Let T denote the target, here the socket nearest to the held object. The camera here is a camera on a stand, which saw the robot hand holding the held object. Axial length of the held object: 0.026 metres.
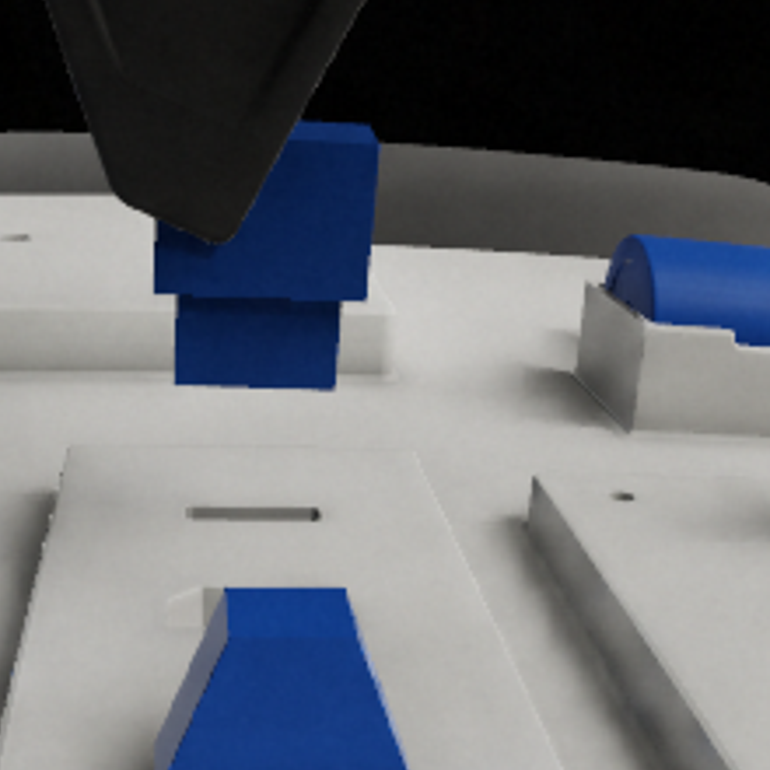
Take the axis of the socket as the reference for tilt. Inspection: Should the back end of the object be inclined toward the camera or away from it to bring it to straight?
The back end should be inclined 4° away from the camera.
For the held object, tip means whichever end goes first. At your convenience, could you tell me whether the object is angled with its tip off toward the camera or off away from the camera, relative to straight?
Away
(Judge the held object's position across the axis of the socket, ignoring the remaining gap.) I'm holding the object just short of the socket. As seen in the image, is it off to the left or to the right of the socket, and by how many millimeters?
To the left, 1.1 mm
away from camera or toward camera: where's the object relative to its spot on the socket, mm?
away from camera, 7.6 mm
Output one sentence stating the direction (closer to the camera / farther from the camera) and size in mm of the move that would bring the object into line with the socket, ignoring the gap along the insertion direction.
Move it 7.6 mm closer to the camera.
